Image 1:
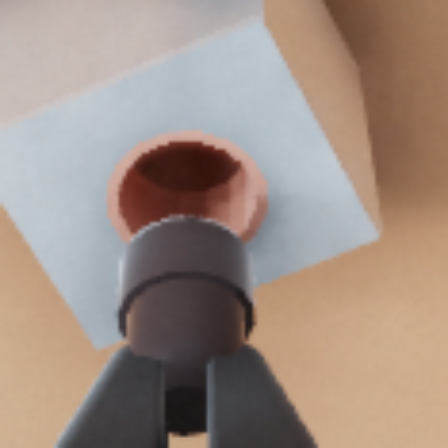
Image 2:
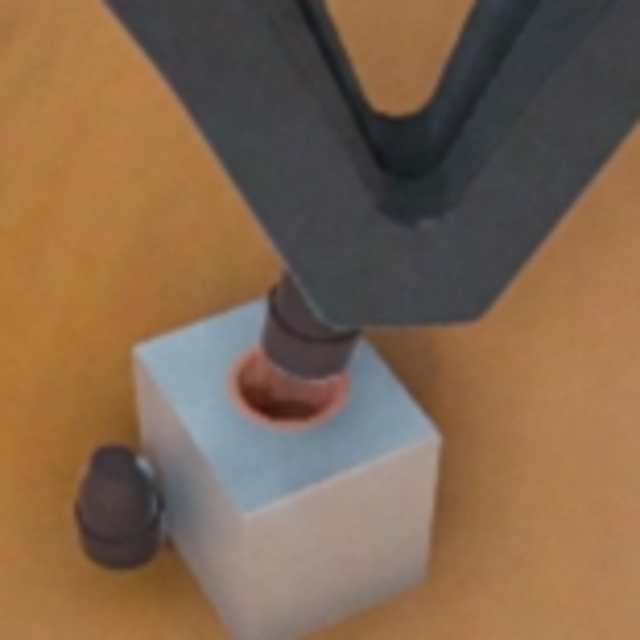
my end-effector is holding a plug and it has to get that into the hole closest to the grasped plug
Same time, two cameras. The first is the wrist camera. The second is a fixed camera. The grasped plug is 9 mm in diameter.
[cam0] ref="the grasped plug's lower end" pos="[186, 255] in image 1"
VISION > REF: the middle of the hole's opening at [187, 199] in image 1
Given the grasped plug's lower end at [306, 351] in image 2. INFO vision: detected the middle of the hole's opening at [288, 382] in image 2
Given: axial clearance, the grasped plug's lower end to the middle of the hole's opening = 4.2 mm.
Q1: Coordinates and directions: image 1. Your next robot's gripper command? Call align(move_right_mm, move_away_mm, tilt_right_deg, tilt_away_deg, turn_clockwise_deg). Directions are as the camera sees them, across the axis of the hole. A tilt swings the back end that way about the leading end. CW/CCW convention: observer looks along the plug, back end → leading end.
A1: align(-0.1, -1.6, -1, -10, 0)
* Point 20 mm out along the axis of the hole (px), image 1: [182, 397]
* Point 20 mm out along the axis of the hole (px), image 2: [289, 223]
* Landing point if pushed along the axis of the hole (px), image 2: [306, 381]
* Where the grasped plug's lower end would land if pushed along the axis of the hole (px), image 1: [187, 218]
